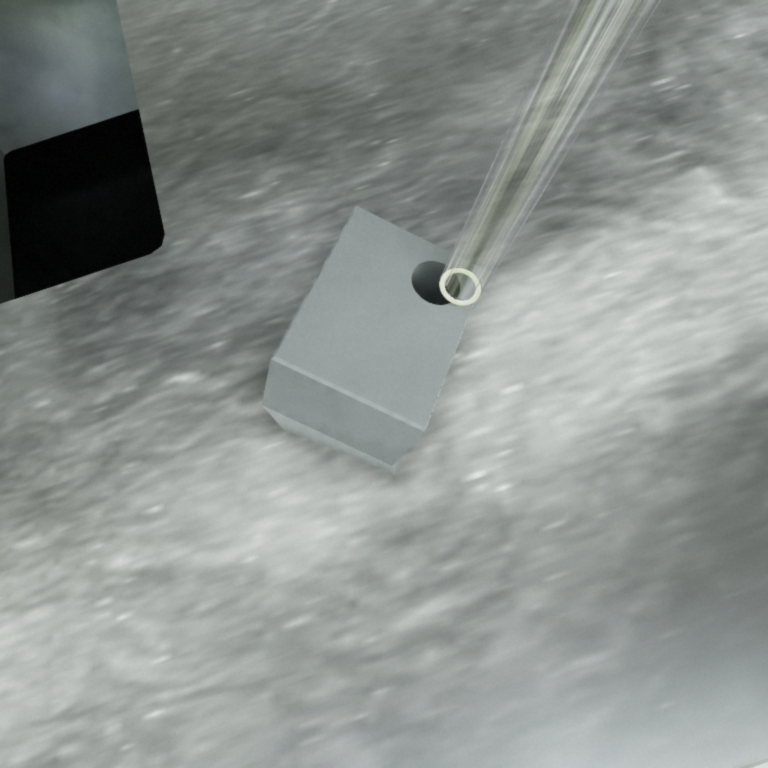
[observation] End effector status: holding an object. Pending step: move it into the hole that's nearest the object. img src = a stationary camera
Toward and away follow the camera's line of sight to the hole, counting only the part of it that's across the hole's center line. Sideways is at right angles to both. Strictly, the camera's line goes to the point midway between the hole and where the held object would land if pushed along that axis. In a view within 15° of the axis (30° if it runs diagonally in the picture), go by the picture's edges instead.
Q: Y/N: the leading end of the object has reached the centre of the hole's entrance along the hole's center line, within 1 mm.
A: Yes
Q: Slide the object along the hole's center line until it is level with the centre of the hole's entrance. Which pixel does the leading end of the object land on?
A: (458, 288)
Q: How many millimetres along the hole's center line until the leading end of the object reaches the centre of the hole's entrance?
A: 0.8 mm
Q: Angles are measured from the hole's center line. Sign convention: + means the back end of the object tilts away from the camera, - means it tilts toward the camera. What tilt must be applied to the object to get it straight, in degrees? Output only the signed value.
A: +6
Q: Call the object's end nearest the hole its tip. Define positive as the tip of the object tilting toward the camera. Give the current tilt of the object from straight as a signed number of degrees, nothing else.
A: -6
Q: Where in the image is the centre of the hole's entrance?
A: (436, 282)
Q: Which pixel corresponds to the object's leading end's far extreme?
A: (469, 271)
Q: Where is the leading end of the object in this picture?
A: (460, 287)
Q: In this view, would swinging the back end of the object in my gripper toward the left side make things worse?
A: Yes
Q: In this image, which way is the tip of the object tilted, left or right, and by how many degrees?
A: Right, 4 degrees
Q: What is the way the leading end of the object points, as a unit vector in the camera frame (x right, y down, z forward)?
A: [-0.15, 0.35, 0.93]
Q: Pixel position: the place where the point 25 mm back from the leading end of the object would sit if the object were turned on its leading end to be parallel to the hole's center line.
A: (505, 220)
